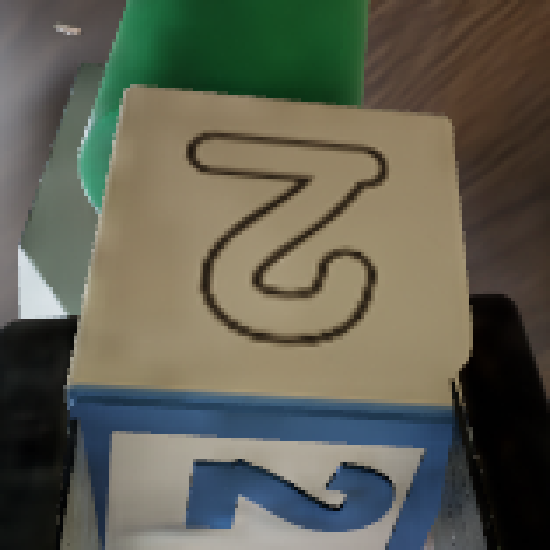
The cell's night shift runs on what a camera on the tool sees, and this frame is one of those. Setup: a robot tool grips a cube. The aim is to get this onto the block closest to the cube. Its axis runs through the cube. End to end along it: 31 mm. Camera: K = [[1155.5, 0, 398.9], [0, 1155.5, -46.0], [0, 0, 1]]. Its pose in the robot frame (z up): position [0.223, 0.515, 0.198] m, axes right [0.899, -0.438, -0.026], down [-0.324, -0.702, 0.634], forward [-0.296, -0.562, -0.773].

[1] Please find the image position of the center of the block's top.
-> (216, 191)

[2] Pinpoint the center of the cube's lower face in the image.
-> (273, 198)

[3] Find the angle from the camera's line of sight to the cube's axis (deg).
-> 52

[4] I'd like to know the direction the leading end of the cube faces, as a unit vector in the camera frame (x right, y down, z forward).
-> [-0.04, -0.64, 0.77]

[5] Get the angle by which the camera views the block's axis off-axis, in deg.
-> 52

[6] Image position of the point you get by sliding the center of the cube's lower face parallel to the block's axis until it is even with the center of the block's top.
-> (276, 180)

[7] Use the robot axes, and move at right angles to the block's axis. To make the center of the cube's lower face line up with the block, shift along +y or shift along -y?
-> +y

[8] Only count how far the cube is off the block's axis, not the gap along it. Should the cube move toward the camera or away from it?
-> away

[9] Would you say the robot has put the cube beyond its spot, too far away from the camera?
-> No

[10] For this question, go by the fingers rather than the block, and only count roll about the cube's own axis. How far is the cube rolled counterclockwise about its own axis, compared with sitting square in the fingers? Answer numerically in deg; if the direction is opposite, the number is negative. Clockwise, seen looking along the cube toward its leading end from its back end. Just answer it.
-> -6

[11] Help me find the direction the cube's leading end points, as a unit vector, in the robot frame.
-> [-0.06, 0.04, -1.00]

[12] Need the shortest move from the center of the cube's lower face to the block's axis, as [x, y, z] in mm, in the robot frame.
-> [-6.6, 0.9, 0.0]

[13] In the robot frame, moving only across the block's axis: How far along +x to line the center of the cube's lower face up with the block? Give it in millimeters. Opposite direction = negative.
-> -7
